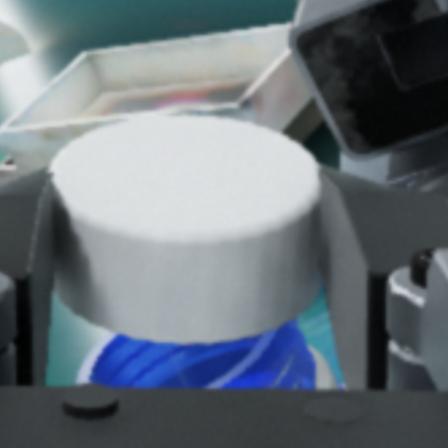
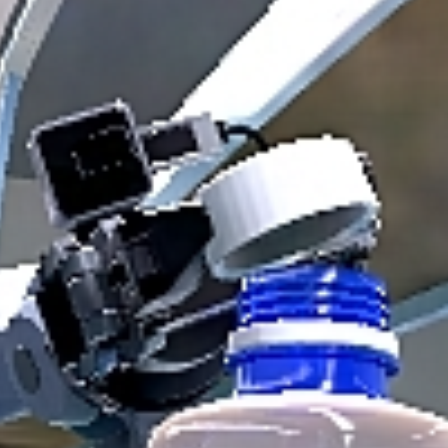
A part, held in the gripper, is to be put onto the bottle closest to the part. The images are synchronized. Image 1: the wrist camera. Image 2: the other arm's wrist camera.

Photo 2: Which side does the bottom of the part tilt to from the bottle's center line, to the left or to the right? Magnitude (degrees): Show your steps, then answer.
Bottom at (296, 241)
10 mm back along its center line: (278, 199)
If it were straight, that would be at (297, 196)
The difference has a component of 19.3 px to the left
At about 4.83 px/mm, that's 19.3 / 4.83 = 4.0 mm
Its rear end leans asin(4.0 / 10) = 24° that way, so its bottom points to the right
So: right, 24°

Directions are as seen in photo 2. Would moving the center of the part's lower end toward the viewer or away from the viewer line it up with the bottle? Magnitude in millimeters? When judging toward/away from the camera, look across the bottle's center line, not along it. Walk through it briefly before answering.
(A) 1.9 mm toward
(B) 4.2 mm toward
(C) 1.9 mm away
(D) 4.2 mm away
Photo 2: bottom at (296, 241), bottle at (313, 285)
Photo 1: bottom at (184, 271), bottle at (177, 345)
Let g be the gap along the axis, d the offset away from photo 2's camera, and s the offset to the right in photo 2
s ≈ -3.9 mm
In photo 2 it looks 9.0 mm out along the axis: 0.96 g - 0.27 d = 9.0
In photo 1 it looks 5.3 mm across the axis (right is positive): -0.42 d - 0.91 s = 5.3
Solving: g = 8.2 mm, d = -4.2 mm
So: D

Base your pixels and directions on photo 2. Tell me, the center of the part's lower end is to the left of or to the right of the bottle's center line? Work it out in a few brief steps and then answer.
Bottom at (296, 241), bottle at (313, 285)
Gap along the axis ≈ 8.1 mm
Pushed straight on, it lands at (295, 279)
Its miss has a component of 18.9 px to the left
Scale that way ≈ 4.86 px/mm
Offset = 18.9 / 4.86 = 3.9 mm
So: left

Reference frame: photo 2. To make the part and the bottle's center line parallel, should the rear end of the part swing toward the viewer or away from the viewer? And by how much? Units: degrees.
away, 4°
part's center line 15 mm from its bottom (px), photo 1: (185, 170)
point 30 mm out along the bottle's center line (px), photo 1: (84, 157)
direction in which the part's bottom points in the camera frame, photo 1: [0.02, 0.95, 0.32]
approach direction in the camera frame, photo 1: [0.42, 0.87, 0.25]
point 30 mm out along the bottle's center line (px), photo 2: (317, 153)
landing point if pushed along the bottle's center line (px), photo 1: (208, 320)

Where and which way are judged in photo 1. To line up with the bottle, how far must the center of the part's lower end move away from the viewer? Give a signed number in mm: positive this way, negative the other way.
-2.3
